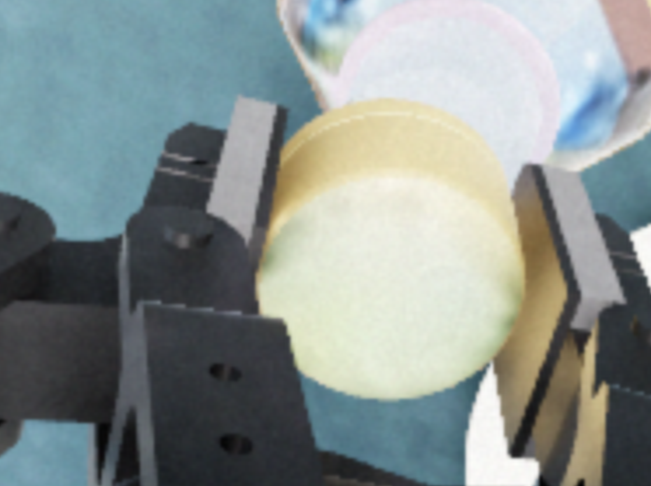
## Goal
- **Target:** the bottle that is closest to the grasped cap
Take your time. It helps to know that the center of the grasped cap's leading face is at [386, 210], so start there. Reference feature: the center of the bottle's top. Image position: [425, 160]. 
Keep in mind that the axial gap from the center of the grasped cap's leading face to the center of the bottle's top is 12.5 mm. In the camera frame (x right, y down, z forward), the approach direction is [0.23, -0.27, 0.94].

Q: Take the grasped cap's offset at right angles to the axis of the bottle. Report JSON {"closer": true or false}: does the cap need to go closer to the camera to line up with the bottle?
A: {"closer": true}
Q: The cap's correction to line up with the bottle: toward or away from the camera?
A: Toward
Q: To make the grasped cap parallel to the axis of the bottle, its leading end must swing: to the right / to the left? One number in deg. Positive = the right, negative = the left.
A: +11.7
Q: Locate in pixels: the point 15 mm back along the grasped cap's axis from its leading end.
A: [388, 267]
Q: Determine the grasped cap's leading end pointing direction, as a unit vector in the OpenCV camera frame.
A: [0.02, -0.29, 0.96]
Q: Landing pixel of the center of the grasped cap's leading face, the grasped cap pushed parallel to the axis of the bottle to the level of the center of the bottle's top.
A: [404, 171]
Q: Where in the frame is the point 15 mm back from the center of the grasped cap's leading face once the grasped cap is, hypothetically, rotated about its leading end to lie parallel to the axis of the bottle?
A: [362, 265]
